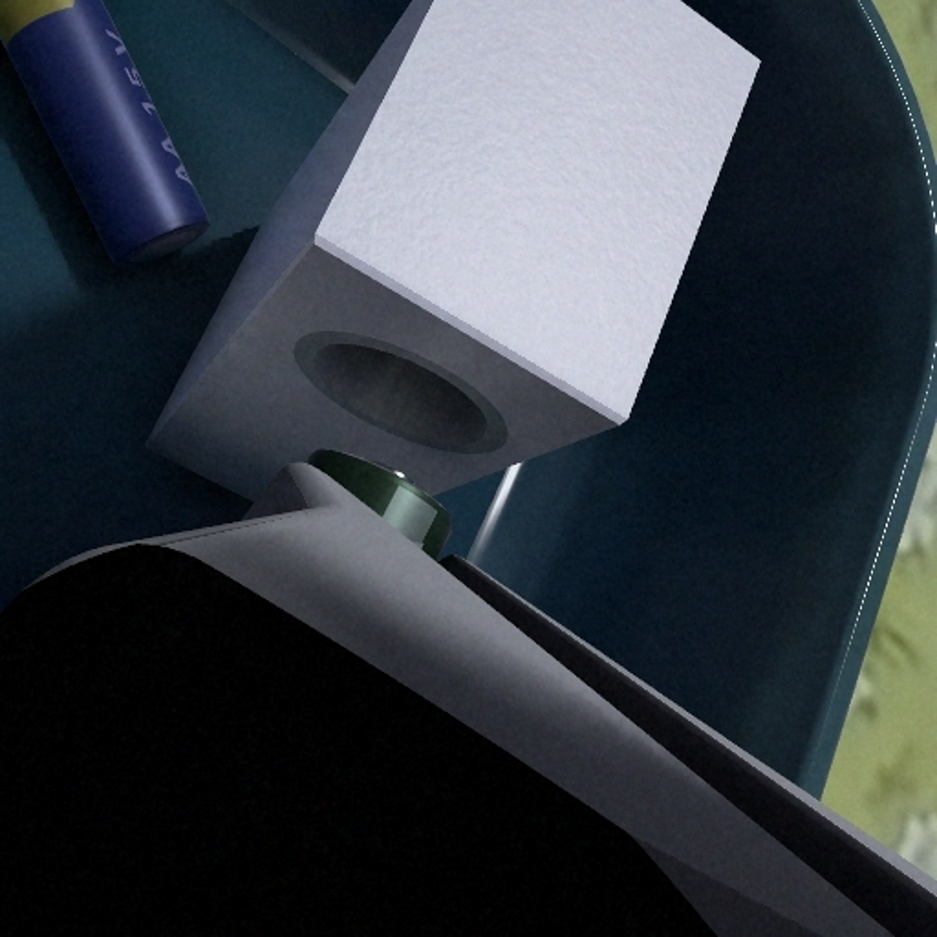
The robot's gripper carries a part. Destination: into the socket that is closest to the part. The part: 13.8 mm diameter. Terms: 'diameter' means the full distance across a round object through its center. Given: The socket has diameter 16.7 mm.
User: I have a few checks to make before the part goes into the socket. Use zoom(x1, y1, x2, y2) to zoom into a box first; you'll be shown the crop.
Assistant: zoom(230, 240, 620, 630)
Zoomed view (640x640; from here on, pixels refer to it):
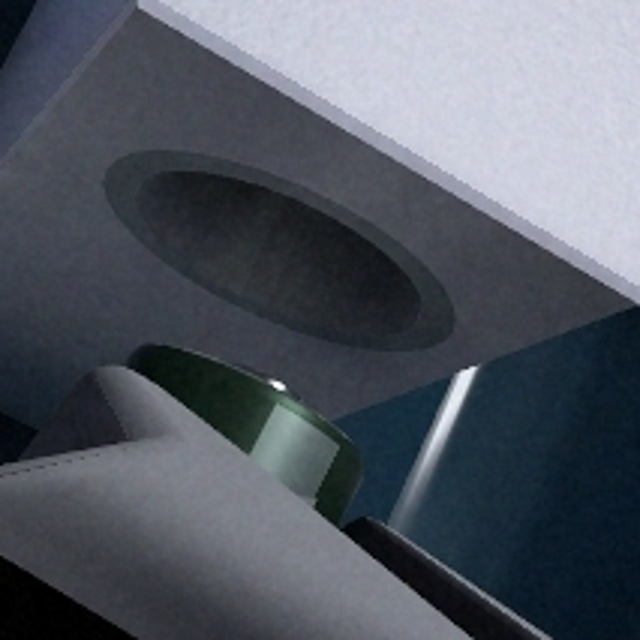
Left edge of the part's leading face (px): [158, 325]
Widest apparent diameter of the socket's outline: 310 px
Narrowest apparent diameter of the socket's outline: 111 px
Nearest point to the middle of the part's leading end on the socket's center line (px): [230, 363]
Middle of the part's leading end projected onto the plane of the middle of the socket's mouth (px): [311, 275]
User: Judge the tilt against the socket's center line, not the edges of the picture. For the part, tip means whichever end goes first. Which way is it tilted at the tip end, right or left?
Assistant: right
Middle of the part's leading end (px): [264, 381]
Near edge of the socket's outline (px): [301, 201]
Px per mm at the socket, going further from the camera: 6.7
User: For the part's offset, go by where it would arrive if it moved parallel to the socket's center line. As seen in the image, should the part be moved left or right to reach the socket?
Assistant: Left
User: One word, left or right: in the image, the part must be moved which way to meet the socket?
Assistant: left
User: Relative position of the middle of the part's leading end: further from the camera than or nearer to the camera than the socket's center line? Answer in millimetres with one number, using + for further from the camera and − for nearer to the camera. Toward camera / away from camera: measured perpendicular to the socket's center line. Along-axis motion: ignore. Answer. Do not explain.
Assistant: 0
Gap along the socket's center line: 7 mm
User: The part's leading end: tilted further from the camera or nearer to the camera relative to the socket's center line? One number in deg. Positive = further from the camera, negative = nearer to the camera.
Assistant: -4.2
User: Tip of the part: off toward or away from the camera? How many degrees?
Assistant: Toward, 4.2°
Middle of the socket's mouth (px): [278, 257]
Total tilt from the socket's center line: 5.5°
